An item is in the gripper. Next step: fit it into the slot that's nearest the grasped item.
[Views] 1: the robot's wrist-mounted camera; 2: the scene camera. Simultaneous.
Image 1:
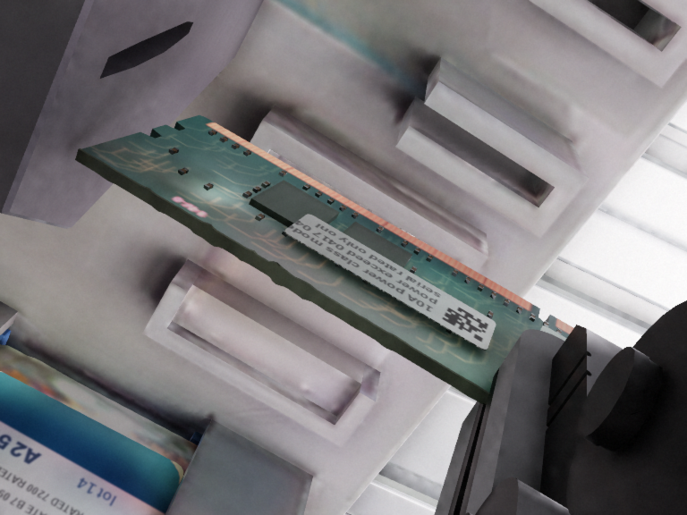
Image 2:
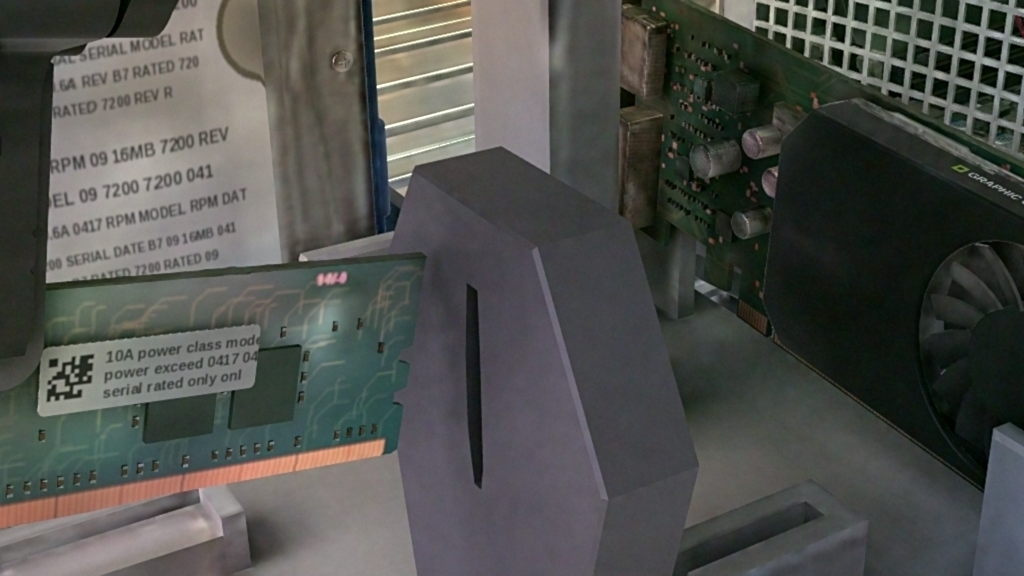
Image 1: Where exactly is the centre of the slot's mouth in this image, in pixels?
x=152, y=47
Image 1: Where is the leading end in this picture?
x=145, y=133
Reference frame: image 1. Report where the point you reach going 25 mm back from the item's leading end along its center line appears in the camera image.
x=297, y=222
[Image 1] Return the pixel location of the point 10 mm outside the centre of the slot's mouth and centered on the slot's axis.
x=217, y=86
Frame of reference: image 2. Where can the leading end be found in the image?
x=409, y=354
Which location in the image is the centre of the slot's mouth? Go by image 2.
x=473, y=389
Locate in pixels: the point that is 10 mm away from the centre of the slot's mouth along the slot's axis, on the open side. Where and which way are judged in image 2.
x=409, y=409
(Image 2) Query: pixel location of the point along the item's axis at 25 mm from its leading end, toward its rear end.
x=252, y=375
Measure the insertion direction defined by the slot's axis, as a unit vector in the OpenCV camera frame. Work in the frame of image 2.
[0.86, -0.24, 0.46]
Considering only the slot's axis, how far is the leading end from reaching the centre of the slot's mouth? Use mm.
4.4 mm
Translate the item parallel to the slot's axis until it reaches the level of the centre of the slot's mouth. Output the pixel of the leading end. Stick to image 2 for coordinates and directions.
x=436, y=346
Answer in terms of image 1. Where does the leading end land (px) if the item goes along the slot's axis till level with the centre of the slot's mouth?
x=117, y=117
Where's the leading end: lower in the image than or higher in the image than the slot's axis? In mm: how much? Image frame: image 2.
7.3 mm higher
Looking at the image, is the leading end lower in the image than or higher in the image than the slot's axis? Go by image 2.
higher
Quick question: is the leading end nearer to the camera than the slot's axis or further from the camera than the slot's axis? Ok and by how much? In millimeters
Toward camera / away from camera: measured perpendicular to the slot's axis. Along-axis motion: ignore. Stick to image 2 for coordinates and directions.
8.0 mm further
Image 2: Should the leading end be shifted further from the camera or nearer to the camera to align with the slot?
nearer
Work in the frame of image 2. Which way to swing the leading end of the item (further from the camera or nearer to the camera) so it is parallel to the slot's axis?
nearer
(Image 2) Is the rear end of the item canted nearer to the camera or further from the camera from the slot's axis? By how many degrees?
12° nearer
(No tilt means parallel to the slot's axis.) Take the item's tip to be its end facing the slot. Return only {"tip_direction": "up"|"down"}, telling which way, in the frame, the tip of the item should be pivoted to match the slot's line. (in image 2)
{"tip_direction": "up"}
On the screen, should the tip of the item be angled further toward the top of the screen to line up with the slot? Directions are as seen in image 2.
Yes
